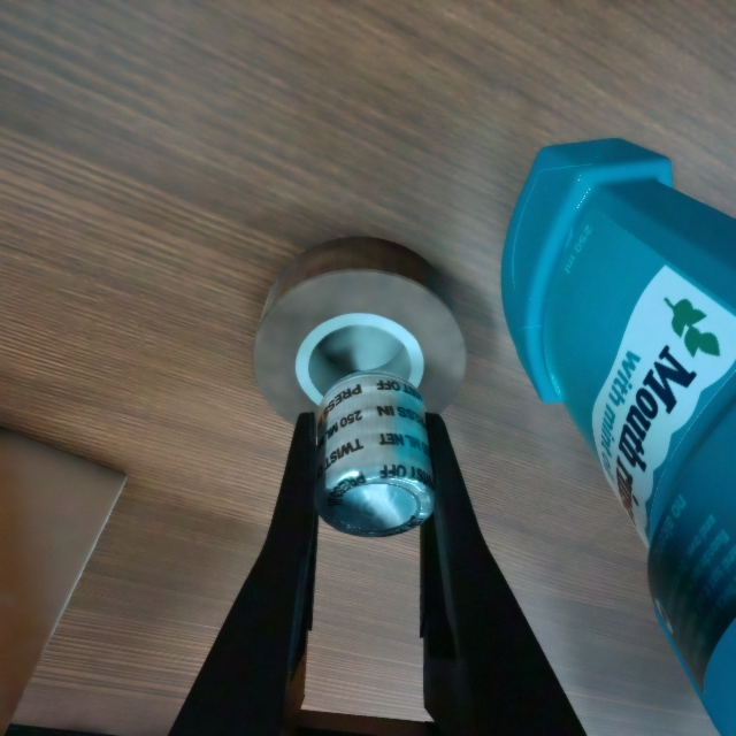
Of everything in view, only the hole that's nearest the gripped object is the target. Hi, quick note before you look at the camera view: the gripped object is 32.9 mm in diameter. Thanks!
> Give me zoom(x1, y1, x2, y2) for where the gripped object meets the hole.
zoom(220, 270, 500, 550)
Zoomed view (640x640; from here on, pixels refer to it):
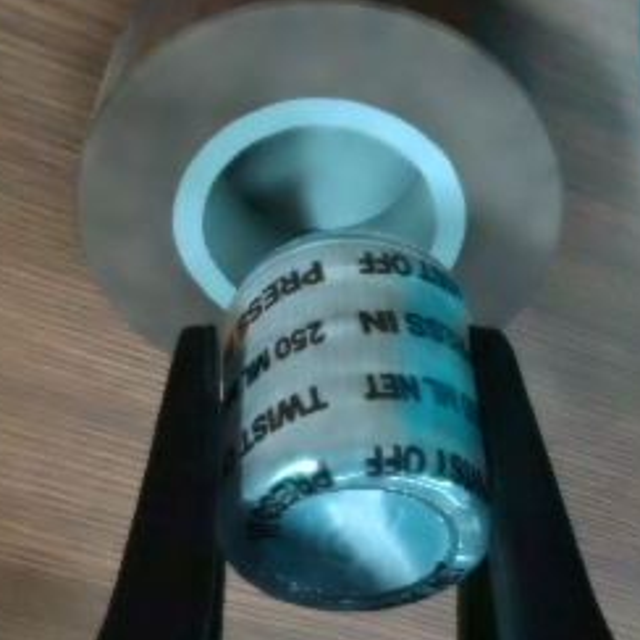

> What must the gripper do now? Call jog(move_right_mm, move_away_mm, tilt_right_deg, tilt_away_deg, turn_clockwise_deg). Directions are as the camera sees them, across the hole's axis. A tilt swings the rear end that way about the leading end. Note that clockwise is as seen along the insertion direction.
jog(-3.5, -4.5, 0, -5, 0)

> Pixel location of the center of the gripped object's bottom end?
(347, 309)

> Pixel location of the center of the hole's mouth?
(319, 227)

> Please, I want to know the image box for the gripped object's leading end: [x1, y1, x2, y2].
[233, 224, 461, 385]

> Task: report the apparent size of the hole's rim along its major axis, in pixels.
235

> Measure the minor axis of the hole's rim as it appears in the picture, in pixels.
189

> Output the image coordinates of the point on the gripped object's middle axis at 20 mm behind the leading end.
(351, 427)

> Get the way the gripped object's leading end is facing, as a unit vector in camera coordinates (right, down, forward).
[-0.02, -0.65, 0.76]

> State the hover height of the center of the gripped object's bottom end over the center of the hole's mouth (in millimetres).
13.1

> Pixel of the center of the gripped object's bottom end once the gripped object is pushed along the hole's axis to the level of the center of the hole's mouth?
(344, 251)
